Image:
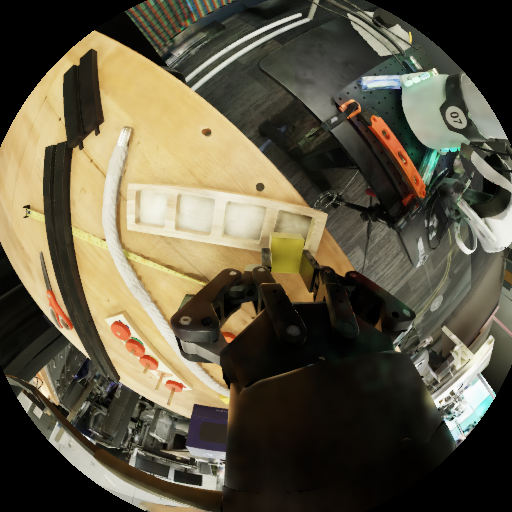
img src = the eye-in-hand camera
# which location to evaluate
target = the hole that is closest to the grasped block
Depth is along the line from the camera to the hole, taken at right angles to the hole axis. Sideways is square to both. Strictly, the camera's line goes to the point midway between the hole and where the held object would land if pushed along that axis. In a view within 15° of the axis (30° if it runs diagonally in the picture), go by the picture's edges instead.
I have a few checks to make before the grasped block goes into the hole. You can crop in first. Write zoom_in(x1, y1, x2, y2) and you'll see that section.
zoom_in(220, 160, 350, 290)
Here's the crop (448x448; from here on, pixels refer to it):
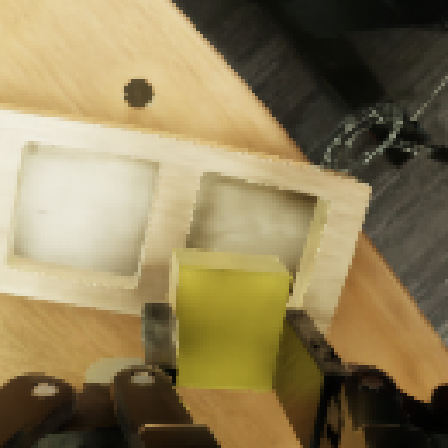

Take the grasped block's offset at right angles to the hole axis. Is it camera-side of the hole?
No.

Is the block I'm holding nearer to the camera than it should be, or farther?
It's farther than it should be.

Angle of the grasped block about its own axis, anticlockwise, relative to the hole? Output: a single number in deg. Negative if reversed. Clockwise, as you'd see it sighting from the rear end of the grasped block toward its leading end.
7

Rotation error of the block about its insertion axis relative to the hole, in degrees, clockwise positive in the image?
-7

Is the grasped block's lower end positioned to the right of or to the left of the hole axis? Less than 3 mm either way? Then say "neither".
left

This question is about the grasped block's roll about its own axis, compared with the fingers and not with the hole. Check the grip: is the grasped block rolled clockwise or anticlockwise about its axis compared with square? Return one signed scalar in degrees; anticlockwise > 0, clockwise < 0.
-2

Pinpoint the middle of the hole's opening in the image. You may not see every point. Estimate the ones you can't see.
[252, 247]

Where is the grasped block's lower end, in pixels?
[218, 309]

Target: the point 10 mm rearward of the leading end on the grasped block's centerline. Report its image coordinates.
[224, 322]

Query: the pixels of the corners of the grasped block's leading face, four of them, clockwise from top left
[172, 247], [277, 255], [259, 366], [160, 360]

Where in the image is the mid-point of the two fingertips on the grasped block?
[221, 334]

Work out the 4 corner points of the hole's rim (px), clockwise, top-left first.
[202, 169], [331, 199], [297, 319], [173, 296]

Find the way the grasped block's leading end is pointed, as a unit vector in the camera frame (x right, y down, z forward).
[-0.03, -0.37, 0.93]

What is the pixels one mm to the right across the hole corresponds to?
3.4

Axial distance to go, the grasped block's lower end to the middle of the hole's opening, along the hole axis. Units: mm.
Can't tell exactly at this size: roughly 12 to 32 mm. A closer look would help.

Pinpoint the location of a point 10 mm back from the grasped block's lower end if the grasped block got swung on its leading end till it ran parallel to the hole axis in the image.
[224, 322]

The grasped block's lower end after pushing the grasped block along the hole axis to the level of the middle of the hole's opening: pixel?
[208, 287]
